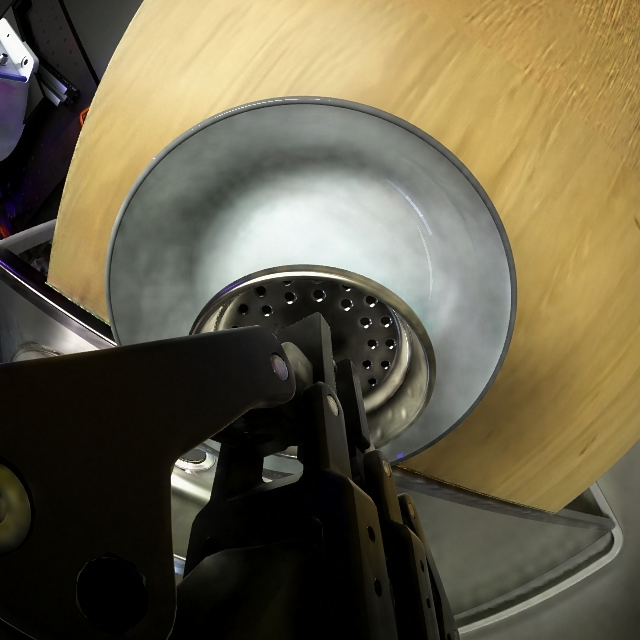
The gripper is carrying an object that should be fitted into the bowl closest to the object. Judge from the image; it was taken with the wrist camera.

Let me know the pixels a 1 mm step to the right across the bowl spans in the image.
2.6
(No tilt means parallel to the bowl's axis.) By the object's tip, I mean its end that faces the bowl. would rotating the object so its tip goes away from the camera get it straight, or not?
yes
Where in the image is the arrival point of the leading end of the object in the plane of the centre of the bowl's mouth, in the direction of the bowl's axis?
(312, 339)
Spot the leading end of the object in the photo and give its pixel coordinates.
(312, 346)
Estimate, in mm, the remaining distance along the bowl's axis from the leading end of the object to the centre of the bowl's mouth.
5.1 mm
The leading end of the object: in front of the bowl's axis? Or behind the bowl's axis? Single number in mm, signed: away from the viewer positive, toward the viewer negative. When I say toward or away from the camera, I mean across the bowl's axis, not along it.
-1.6
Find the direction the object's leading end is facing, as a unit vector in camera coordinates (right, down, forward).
[0.04, -0.53, 0.85]
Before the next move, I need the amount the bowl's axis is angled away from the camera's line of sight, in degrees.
31
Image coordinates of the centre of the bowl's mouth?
(301, 341)
